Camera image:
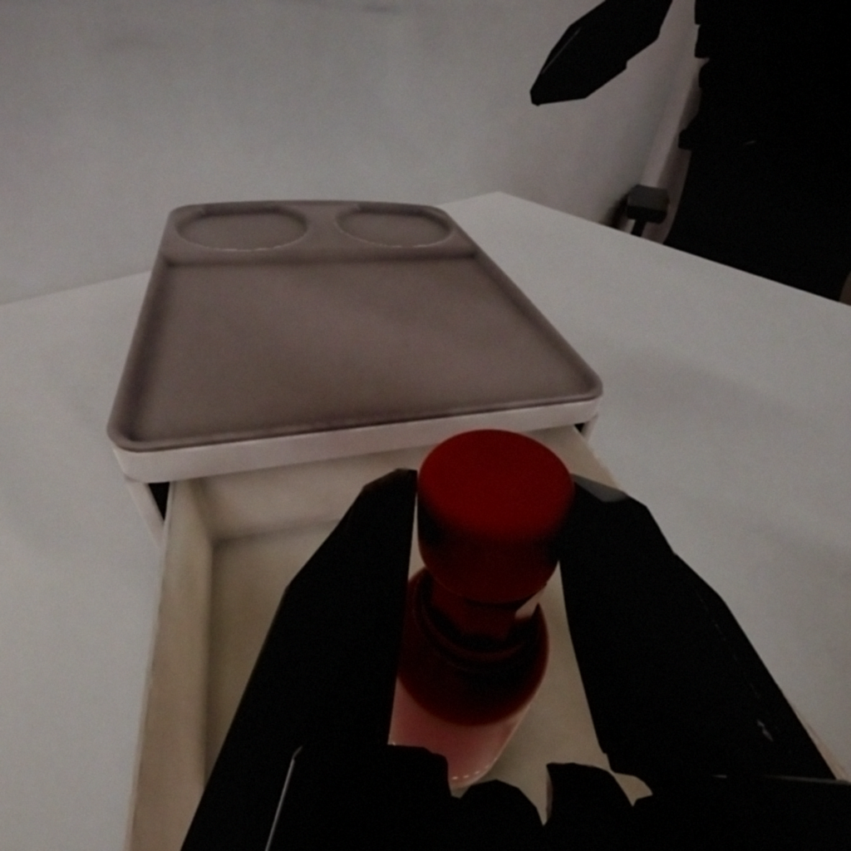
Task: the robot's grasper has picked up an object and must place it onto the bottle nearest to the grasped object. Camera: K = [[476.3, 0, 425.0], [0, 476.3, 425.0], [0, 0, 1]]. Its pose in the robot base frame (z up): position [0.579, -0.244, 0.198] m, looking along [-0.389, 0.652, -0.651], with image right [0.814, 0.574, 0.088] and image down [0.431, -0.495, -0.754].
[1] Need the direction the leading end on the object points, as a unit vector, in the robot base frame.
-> [0.08, 0.04, -1.00]

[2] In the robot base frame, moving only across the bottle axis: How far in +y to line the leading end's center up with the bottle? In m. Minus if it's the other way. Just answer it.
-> -0.0009

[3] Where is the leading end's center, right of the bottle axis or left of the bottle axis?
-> Left

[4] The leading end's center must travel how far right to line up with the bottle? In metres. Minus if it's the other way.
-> 0.0020

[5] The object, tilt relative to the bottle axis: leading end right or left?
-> Right

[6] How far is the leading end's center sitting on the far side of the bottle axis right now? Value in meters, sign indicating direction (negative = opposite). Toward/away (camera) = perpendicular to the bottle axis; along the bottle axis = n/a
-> 0.0015

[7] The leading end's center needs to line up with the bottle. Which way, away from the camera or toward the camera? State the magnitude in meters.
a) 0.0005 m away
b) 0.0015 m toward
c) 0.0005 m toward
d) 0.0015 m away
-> b

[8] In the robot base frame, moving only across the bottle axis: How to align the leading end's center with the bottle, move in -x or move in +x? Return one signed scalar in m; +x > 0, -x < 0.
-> 0.0023

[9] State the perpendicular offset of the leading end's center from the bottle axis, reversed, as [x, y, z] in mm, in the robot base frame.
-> [2.3, -0.9, 0.0]

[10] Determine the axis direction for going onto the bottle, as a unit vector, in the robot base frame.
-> [0.00, 0.00, -1.00]

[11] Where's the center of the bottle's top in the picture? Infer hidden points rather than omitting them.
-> (491, 557)

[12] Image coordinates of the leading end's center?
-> (487, 539)

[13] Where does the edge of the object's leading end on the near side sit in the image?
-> (468, 600)

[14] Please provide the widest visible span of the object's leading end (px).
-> 142 px

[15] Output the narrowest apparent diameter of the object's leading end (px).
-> 114 px

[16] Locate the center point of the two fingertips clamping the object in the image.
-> (488, 479)

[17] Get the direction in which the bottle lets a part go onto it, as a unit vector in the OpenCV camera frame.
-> [-0.09, 0.75, 0.65]

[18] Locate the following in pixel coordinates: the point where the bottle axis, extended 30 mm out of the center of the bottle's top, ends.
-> (521, 460)

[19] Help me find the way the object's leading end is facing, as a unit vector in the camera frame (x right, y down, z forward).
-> [0.00, 0.77, 0.64]

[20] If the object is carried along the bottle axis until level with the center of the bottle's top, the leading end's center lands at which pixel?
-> (484, 548)

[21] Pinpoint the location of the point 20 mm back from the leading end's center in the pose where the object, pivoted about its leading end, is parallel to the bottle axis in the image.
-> (505, 476)
